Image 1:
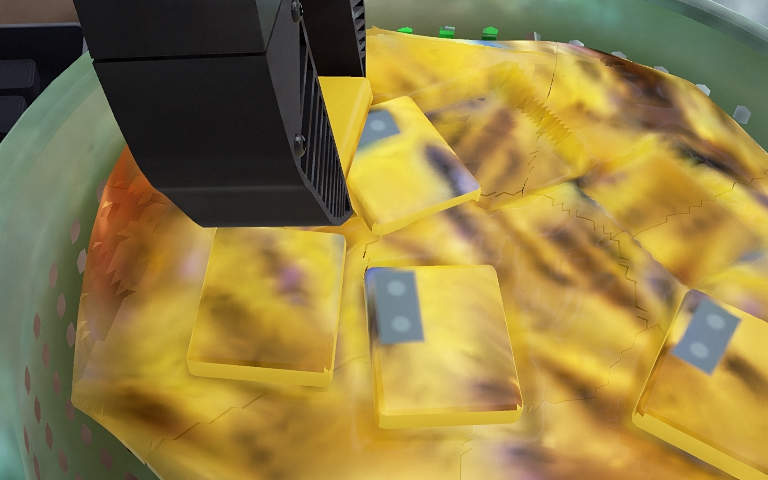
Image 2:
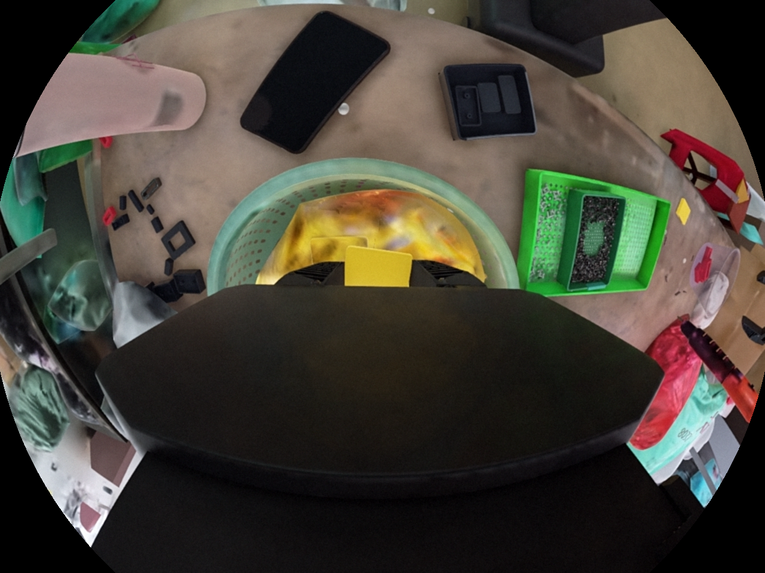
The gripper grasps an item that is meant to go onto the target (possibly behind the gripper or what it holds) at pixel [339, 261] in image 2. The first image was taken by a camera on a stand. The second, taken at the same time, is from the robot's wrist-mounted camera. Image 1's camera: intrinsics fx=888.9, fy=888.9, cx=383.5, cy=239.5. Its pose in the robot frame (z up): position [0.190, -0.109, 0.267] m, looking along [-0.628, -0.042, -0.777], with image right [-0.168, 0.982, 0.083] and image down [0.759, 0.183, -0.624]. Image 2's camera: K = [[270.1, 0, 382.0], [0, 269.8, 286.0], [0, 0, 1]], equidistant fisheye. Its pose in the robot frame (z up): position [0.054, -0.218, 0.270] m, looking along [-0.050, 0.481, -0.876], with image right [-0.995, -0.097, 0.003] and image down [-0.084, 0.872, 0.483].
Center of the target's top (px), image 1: [271, 292]
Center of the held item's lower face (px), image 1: [290, 154]
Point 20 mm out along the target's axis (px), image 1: [269, 238]
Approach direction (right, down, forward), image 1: [-0.08, 0.62, 0.78]
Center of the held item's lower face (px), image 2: [376, 274]
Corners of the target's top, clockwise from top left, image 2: [308, 240], [367, 238], [369, 281], [314, 282]
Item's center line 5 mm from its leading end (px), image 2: [376, 276]
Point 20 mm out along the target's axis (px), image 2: [335, 274]
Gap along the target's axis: 19.1 mm
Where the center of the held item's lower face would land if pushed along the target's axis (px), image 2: [377, 262]
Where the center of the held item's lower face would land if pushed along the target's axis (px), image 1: [290, 208]

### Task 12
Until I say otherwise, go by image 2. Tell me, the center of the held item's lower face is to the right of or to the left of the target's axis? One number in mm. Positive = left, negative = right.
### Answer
-25.6

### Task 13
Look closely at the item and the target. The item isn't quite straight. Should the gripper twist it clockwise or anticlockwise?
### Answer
anticlockwise

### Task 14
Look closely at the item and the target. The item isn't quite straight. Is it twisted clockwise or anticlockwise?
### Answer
clockwise

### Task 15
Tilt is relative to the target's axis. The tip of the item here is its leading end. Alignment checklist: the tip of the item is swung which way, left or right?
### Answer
right

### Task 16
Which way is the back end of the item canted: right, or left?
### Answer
It's canted left.

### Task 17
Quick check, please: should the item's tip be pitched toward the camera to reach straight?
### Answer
Yes

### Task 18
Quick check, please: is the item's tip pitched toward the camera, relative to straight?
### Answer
No

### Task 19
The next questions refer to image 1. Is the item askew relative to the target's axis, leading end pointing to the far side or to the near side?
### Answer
Near side

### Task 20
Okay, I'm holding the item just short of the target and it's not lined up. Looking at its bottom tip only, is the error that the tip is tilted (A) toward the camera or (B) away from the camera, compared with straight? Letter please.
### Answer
A

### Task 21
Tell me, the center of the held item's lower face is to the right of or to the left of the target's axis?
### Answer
Right

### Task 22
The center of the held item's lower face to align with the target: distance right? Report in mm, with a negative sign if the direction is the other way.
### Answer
-4.9
